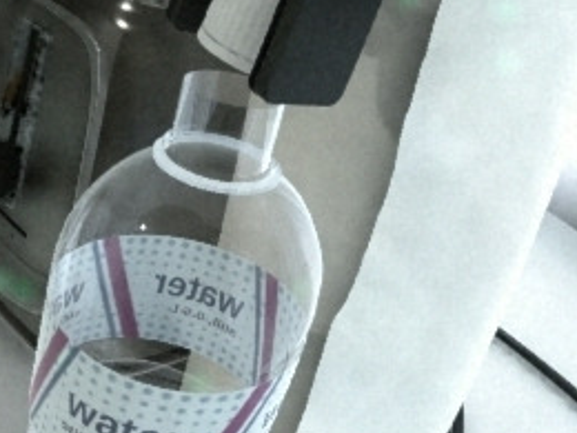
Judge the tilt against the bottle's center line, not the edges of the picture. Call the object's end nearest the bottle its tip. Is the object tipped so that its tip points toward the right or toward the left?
Its tip points toward the left.

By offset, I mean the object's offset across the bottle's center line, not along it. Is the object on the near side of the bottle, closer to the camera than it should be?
No

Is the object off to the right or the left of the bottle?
It's off to the right.

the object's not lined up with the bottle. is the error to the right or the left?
to the right

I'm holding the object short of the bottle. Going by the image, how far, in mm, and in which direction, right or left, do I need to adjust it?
3 mm, left
